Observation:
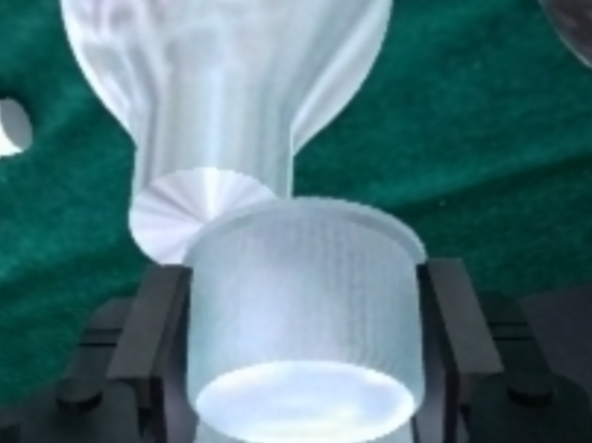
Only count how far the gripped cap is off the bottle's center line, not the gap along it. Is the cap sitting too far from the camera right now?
No
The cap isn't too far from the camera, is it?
No, it isn't.
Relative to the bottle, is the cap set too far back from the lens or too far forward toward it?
Too far forward toward the lens, 12 mm.
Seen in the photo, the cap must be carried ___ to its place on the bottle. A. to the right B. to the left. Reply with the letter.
B
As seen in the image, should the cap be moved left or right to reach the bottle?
Left
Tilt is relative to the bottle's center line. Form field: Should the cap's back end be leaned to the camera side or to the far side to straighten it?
The back end should be leaned 9° to the camera side.
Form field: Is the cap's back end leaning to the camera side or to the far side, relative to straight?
The back end leans 9° to the far side.
